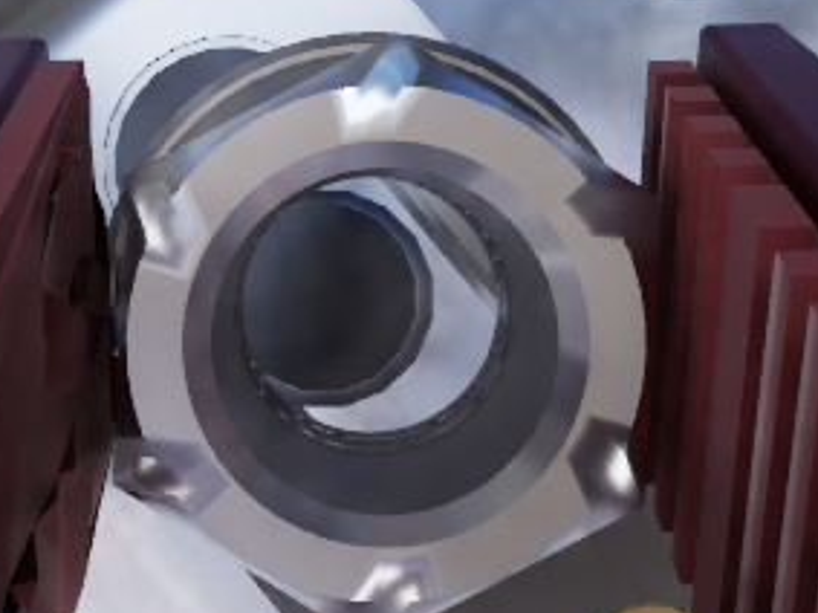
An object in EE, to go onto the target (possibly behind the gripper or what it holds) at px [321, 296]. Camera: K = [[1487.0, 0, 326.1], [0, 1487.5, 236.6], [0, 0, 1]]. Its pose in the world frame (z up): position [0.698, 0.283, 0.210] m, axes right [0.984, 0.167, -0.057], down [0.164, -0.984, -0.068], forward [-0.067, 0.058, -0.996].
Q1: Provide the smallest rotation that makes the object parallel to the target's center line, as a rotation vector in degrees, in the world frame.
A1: [-5, -4, 0]
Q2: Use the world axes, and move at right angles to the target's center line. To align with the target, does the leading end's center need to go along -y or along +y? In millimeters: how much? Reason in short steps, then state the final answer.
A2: Move right ≈ -3.5 mm, along [0.99, 0.17, 0.00]
Move toward the bottom of the picture ≈ -0.7 mm, along [0.17, -0.99, 0.00]
y: -3.5 × 0.17 + -0.7 × -0.99 = 0.1 mm
=> +y, 0.1 mm
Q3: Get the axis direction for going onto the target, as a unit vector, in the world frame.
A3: [0.00, 0.00, -1.00]
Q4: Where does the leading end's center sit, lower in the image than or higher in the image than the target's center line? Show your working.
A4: Leading end at (369, 305), target at (321, 296)
Gap along the axis ≈ 9.2 mm
Pushed straight on, it lands at (373, 308)
Its miss has a component of 11.3 px toward the bottom of the picture
Scale that way ≈ 15.21 px/mm
Offset = 11.3 / 15.21 = 0.7 mm
=> lower
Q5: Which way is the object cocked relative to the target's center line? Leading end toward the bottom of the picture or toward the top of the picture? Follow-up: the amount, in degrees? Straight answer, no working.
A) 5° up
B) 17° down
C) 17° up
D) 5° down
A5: A
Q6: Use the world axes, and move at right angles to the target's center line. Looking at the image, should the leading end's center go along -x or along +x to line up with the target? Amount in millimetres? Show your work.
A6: Move right ≈ -3.5 mm, along [0.99, 0.17, 0.00]
Move toward the bottom of the picture ≈ -0.7 mm, along [0.17, -0.99, 0.00]
x: -3.5 × 0.99 + -0.7 × 0.17 = -3.6 mm
=> -x, 3.6 mm
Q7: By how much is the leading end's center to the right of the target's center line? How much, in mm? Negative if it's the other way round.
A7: 3.5
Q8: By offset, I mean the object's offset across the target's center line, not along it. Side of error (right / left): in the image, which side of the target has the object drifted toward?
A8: Right
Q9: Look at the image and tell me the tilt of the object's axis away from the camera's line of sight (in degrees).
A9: 4°
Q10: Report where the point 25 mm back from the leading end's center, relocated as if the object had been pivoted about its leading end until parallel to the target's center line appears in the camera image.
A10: (353, 291)
